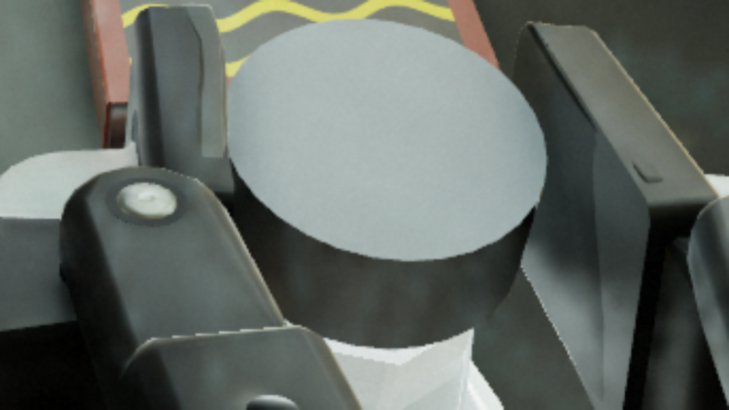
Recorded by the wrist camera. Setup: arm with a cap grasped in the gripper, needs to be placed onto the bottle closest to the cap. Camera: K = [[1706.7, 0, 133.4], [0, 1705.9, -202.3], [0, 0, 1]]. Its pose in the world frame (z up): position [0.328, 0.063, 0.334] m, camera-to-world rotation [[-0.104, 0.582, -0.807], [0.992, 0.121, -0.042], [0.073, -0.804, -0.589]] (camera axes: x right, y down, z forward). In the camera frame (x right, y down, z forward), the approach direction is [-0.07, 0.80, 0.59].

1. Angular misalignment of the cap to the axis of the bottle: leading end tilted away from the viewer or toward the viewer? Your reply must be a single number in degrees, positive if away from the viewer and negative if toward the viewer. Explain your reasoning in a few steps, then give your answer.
If it were straight, the cap would be seen about 42° from end-on
It's seen about 42° from end-on
Its top leans 42 - 42 = 0°
=> 0
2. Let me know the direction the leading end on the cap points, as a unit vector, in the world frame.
[0.01, 0.01, -1.00]
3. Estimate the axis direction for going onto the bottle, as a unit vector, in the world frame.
[0.00, 0.00, -1.00]
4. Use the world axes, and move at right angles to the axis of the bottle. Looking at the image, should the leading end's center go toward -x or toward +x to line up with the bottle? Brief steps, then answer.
Move to the right ≈ 0.4 mm, along [0.18, 0.98, 0.00]
Move away from the viewer ≈ 3.6 mm, along [-0.98, 0.18, 0.00]
x: 0.4 × 0.18 + 3.6 × -0.98 = -3.5 mm
=> -x
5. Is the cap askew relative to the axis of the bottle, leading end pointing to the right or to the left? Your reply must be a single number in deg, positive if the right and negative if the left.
1
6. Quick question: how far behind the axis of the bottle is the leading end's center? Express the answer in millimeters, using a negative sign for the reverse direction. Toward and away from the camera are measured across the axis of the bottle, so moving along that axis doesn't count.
-3.6
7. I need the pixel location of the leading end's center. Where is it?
x=364, y=218
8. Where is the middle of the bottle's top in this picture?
x=359, y=260
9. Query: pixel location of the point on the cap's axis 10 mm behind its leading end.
x=380, y=145
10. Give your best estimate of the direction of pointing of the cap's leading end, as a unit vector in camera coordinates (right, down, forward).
[-0.06, 0.81, 0.58]
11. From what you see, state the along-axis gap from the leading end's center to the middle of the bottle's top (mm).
10.2
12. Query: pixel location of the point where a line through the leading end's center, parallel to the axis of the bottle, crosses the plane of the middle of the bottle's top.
x=349, y=286
